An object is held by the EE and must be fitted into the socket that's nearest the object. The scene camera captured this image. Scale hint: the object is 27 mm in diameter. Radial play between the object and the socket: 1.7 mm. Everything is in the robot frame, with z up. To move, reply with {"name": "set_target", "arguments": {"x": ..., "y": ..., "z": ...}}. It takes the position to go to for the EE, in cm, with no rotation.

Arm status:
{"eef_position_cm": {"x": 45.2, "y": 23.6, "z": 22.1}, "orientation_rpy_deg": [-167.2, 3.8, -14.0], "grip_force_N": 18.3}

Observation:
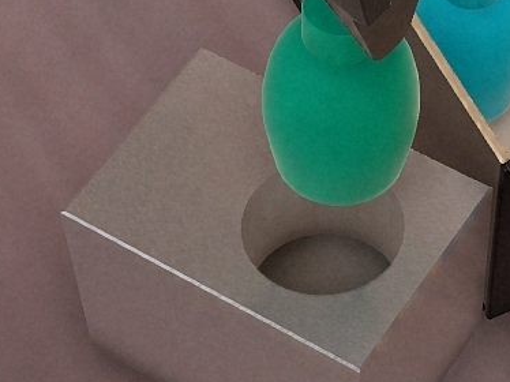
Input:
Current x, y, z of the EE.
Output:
{"x": 45.2, "y": 23.6, "z": 22.1}
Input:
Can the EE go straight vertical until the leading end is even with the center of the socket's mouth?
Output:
{"name": "set_target", "arguments": {"x": 45.2, "y": 23.6, "z": 20.2}}
